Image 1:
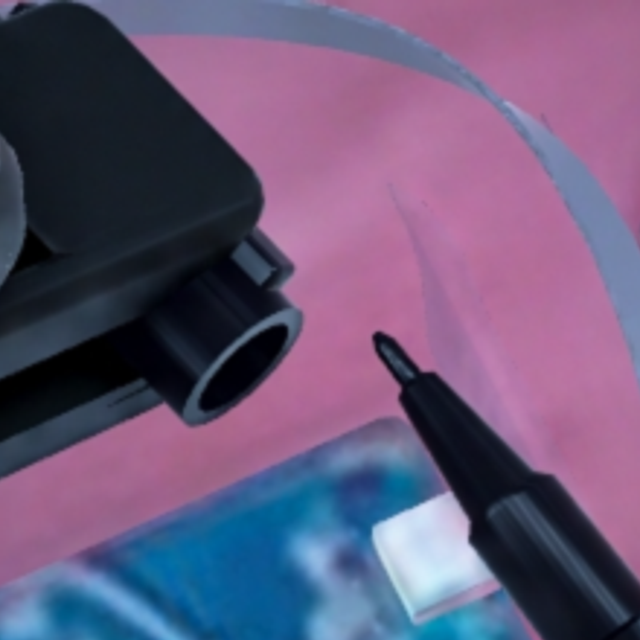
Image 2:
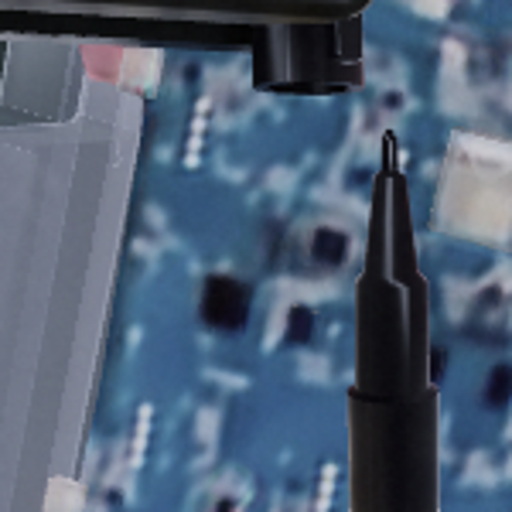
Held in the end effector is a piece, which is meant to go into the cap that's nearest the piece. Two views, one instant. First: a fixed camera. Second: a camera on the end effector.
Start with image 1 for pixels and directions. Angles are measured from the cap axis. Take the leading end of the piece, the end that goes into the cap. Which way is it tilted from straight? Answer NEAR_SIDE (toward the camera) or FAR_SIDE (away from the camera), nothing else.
NEAR_SIDE

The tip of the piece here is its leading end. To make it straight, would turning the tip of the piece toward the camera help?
No

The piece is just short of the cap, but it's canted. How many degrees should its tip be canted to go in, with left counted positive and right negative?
+6°

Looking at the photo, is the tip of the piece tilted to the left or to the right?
To the right.

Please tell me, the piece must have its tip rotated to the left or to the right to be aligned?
To the left.

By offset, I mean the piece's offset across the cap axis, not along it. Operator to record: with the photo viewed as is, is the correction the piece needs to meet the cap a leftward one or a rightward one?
Leftward

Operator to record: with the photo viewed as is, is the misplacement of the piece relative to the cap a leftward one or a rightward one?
Rightward

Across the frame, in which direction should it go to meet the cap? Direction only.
left
